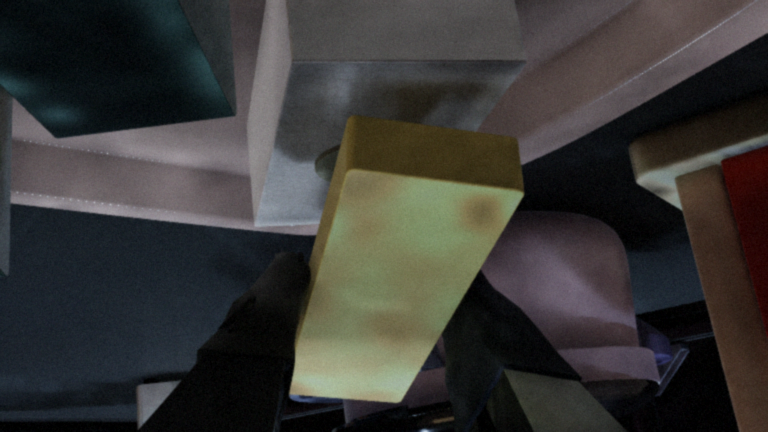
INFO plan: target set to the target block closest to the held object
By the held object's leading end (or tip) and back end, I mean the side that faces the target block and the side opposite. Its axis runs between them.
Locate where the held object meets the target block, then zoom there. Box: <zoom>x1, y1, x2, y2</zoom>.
<zoom>230, 42, 620, 432</zoom>
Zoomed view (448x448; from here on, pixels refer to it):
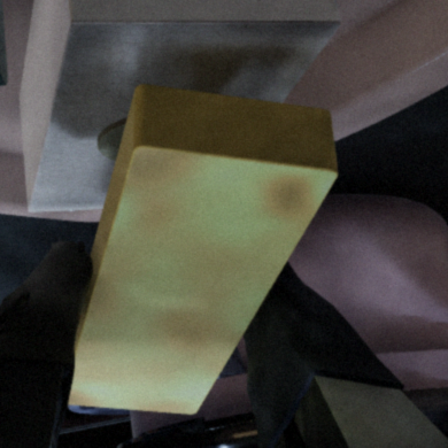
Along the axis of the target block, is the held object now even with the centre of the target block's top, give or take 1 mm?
no
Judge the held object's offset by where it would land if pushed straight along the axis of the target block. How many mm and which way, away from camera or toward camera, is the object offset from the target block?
2.0 mm away from the camera.
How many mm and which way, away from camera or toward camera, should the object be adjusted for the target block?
2.0 mm toward the camera.
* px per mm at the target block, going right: 6.4
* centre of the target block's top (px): (158, 143)
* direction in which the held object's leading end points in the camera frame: [0.00, -0.82, 0.57]
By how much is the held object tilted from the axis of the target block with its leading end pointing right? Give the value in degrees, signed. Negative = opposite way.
6
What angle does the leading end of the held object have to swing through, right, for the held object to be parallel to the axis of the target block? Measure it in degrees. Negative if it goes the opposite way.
-6
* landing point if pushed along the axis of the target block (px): (158, 147)
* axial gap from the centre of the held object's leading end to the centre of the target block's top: 17.7 mm
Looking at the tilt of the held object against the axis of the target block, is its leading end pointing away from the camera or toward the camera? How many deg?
away, 17°
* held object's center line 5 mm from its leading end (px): (172, 284)
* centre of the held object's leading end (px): (172, 255)
